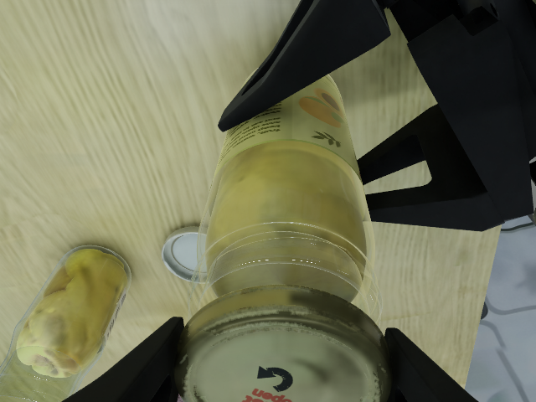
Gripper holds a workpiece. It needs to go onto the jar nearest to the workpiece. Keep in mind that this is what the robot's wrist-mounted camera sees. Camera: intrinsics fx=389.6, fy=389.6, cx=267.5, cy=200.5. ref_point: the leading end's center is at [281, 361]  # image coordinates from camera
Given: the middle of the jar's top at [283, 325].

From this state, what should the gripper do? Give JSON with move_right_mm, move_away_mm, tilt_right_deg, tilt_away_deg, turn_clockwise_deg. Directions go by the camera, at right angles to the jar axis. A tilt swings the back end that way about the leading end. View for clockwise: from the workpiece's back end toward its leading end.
{"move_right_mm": 0.0, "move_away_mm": -10.1, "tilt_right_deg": 0, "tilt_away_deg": 7, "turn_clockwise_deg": 0}
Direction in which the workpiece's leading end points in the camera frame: [0.05, -0.50, 0.86]
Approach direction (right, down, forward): [0.05, -0.61, 0.79]
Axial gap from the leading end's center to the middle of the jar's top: 4 mm
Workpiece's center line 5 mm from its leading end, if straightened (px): [281, 379]
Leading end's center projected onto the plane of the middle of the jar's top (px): [282, 347]
